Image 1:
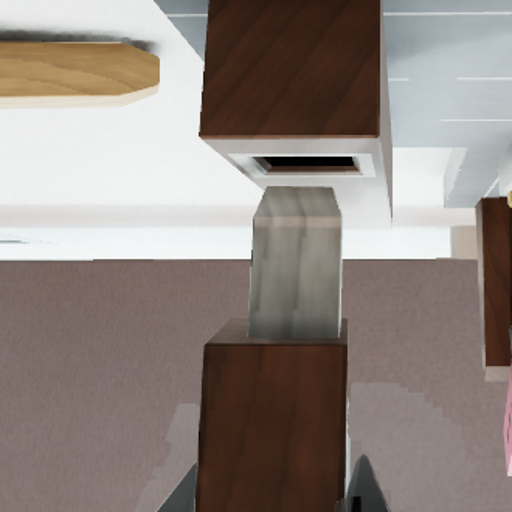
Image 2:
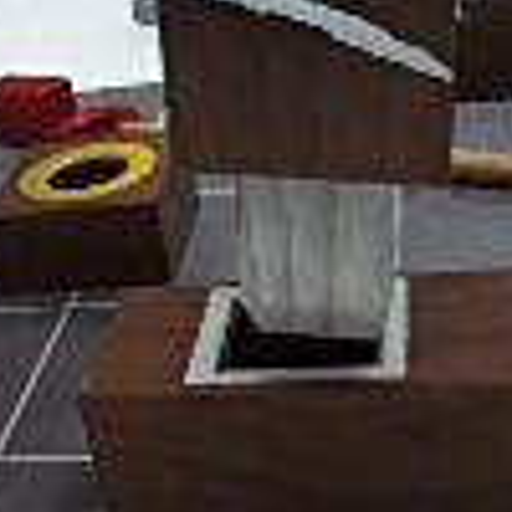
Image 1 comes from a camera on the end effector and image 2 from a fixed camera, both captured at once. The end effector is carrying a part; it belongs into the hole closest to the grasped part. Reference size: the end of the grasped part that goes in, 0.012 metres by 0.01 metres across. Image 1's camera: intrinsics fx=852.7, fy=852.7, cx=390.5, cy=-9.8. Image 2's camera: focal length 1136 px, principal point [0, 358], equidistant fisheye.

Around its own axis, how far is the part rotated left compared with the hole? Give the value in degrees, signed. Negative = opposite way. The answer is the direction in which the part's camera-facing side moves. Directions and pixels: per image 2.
3
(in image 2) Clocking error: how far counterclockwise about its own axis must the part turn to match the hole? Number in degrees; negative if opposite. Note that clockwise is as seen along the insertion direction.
3
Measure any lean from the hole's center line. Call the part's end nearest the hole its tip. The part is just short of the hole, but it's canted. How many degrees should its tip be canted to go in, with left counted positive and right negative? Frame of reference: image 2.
-6°
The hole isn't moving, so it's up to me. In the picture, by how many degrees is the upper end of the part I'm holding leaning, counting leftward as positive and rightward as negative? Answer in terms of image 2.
-6°
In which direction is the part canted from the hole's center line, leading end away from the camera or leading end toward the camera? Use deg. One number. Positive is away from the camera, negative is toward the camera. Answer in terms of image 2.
2
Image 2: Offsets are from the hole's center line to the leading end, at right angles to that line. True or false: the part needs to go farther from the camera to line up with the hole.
True
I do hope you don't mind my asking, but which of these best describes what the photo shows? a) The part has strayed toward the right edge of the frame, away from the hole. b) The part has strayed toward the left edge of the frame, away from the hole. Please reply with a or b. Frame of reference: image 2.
a
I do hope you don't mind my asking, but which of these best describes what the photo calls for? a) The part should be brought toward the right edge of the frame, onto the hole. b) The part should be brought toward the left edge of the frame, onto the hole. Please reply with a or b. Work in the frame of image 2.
b
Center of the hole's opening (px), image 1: [307, 166]
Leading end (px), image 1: [301, 187]
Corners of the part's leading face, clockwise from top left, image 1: [261, 185], [336, 186], [338, 188], [269, 187]
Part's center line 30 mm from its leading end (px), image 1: [292, 463]
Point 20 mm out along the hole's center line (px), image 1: [302, 349]
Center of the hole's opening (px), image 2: [301, 328]
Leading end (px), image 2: [322, 311]
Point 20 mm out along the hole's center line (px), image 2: [270, 107]
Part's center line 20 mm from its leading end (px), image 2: [321, 83]
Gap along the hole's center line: 2.1 mm
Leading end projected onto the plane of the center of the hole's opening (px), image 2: [324, 333]
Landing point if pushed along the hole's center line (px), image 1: [302, 169]
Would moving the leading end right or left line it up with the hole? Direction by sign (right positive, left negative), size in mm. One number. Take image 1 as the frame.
0.6
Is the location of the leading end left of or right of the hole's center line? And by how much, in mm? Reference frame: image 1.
Left, 0.6 mm
